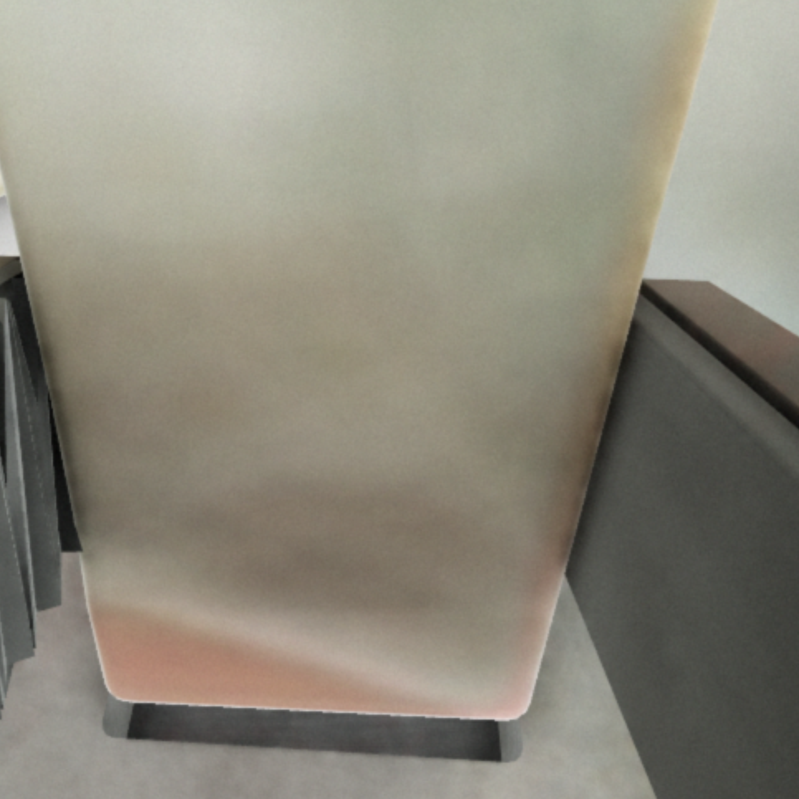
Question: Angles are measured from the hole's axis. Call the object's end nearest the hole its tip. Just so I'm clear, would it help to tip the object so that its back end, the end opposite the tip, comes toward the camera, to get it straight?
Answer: Yes

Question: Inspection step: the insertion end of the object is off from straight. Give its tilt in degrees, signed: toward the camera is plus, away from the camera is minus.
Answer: 4°

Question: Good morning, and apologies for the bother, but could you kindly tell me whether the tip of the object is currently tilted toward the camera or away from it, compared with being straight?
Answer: Toward

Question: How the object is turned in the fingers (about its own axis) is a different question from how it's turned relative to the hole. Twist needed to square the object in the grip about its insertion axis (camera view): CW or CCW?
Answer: CCW

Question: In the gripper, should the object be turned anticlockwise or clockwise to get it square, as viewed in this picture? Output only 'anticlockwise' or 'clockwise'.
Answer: anticlockwise

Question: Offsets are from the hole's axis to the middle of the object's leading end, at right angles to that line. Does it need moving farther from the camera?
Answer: No.

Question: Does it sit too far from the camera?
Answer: Yes.
